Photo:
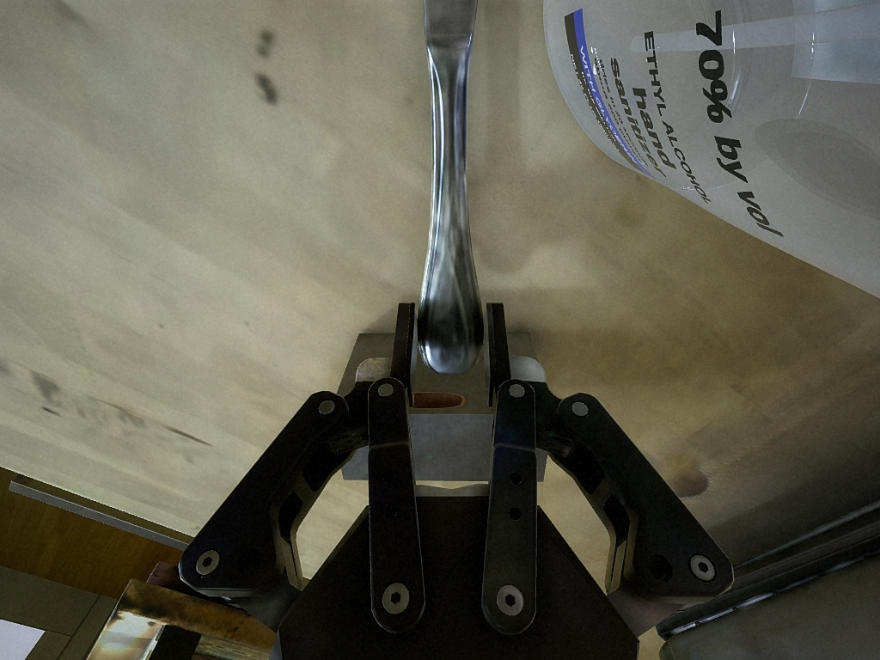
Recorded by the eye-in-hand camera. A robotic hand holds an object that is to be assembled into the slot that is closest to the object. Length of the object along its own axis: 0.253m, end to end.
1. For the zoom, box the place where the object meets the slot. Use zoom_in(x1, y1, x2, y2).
zoom_in(250, 110, 650, 510)
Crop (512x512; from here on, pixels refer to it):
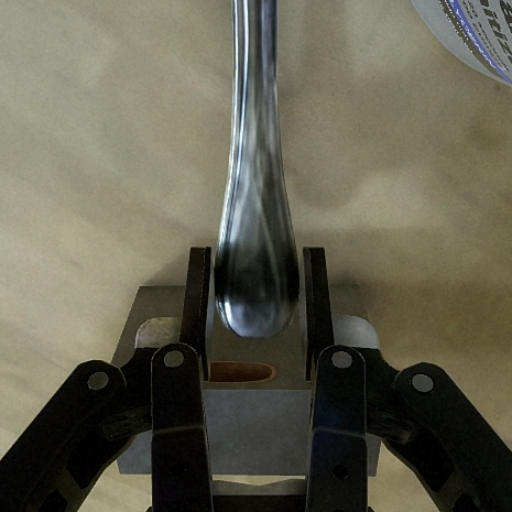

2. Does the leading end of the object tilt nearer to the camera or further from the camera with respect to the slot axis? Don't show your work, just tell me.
nearer
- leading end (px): (256,339)
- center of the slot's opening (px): (226,372)
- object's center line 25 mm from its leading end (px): (256,273)
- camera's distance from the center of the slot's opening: 19.0 cm
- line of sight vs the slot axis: 48°
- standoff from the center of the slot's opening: 13 mm
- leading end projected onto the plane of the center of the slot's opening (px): (257,368)
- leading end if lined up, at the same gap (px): (225,343)
